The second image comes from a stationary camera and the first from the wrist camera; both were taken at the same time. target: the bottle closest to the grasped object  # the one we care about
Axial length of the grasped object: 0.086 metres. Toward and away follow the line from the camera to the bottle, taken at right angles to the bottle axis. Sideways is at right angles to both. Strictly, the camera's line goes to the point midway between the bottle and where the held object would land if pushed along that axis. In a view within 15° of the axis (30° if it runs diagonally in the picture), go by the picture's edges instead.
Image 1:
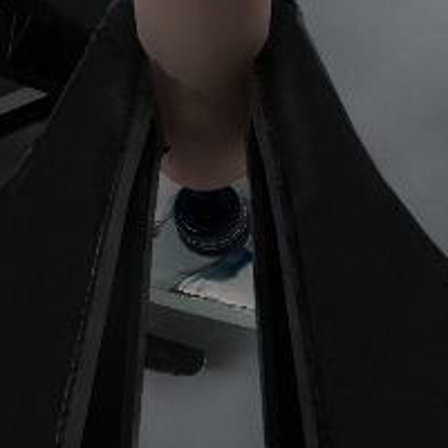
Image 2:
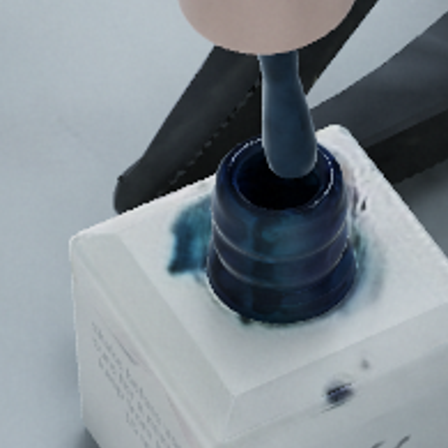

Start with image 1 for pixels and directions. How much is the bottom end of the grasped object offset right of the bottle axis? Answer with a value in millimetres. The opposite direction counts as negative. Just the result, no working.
1.0
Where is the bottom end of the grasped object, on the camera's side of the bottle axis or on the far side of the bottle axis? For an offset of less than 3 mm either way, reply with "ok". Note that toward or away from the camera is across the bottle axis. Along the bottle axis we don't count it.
ok
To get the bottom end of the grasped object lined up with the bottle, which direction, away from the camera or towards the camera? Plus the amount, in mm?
Towards, 1.8 mm
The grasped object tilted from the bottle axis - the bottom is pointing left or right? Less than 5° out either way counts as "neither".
Left
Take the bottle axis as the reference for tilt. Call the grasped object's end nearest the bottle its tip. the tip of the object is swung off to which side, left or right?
left
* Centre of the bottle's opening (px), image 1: (206, 206)
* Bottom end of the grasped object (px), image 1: (206, 191)
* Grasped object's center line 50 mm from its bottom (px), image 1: (203, 71)
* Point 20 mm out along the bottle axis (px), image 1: (190, 171)
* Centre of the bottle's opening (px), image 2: (279, 174)
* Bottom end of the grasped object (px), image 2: (293, 166)
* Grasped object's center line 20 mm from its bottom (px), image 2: (273, 22)
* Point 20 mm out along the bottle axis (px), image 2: (275, 16)
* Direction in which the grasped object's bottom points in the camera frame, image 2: [0.09, 0.61, 0.79]
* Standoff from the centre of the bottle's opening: 2.8 mm
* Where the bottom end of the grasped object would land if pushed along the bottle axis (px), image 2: (293, 187)
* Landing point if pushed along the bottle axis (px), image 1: (207, 195)
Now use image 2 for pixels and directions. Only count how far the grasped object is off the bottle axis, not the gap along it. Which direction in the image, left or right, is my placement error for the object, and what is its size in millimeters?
Right, 1.3 mm
